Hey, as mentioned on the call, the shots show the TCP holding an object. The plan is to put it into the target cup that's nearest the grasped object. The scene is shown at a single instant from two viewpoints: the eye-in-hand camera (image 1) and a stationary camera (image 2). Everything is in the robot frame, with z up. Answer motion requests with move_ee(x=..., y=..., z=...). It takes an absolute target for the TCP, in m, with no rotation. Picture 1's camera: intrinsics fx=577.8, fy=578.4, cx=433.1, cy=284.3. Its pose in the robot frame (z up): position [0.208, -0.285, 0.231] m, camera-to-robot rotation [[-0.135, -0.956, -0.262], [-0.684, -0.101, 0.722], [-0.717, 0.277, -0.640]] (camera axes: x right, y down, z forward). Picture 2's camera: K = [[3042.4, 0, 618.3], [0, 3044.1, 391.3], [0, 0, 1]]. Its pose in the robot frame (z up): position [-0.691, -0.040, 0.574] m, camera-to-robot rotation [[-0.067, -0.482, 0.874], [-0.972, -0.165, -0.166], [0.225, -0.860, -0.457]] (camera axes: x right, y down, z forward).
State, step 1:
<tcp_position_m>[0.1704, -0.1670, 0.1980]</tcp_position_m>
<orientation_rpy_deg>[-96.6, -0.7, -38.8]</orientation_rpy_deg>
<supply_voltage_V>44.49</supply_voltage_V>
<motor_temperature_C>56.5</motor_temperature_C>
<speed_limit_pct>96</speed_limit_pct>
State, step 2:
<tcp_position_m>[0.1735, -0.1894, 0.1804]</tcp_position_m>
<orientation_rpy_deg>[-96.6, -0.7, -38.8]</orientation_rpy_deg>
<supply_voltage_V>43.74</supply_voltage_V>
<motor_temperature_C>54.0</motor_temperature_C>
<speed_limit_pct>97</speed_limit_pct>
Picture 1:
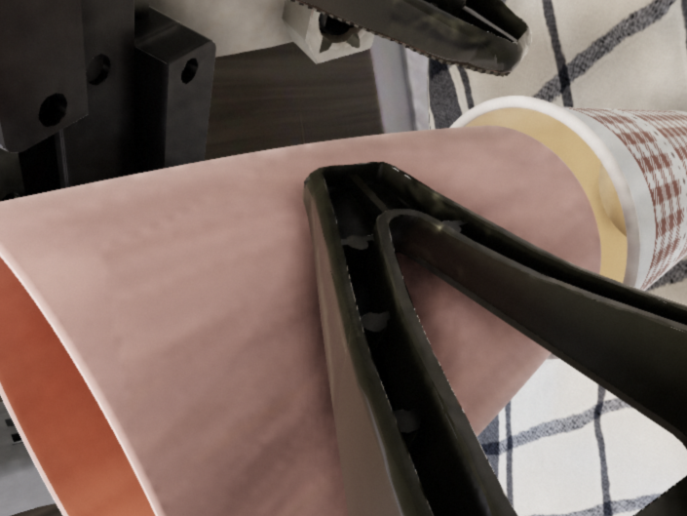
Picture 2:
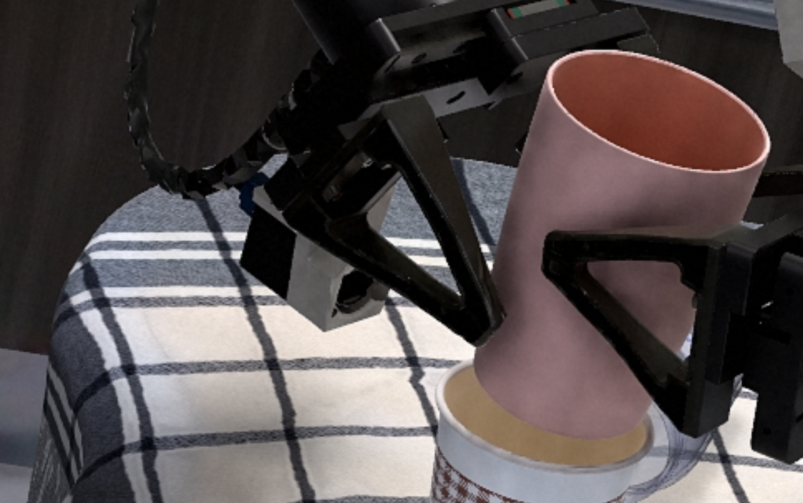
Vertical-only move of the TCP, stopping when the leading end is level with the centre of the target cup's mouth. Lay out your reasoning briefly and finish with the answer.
Now at [0.1735, -0.1894, 0.1804]
Move by [0.0000, 0.0000, -0.0075]
x: 0.1735 + 0.0000 = 0.1735
y: -0.1894 + 0.0000 = -0.1894
z: 0.1804 - 0.0075 = 0.1729
=> move_ee(x=0.1735, y=-0.1894, z=0.1729)

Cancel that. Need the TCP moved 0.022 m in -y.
move_ee(x=0.1735, y=-0.2114, z=0.1804)

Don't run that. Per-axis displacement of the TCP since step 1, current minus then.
[0.0031, -0.0224, -0.0176]
